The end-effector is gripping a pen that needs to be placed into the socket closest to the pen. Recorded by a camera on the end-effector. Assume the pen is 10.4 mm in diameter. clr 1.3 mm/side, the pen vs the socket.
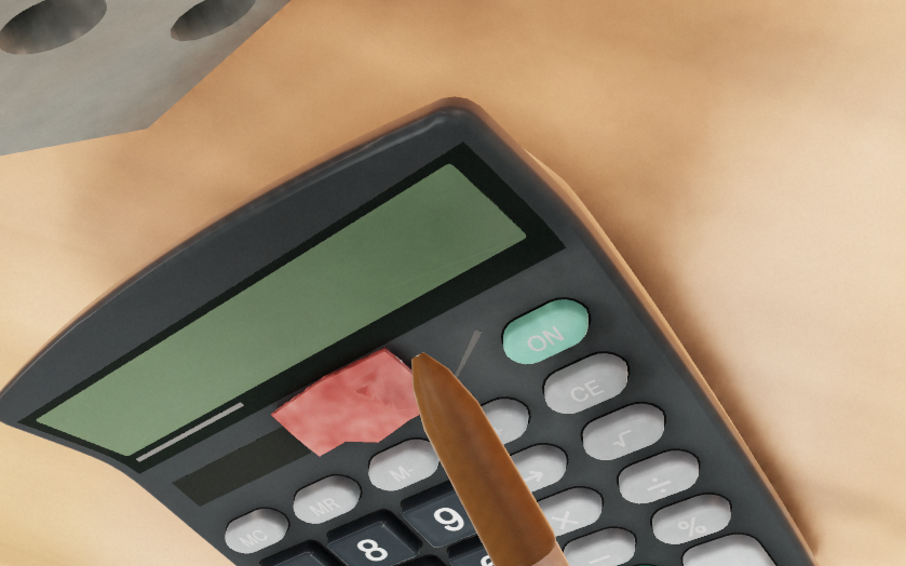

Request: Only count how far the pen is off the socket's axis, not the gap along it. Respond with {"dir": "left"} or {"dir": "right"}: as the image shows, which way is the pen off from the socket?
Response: {"dir": "right"}
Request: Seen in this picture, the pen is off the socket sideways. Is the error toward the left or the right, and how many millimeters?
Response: Toward the right, 3 mm
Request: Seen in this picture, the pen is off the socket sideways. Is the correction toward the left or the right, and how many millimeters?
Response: Toward the left, 3 mm
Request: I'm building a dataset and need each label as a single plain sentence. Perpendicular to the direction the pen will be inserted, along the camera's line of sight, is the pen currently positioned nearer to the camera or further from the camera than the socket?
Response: It is positioned further from the camera.
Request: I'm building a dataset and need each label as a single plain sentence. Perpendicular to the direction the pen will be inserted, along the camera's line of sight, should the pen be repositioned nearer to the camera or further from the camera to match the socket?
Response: It should be repositioned nearer to the camera.
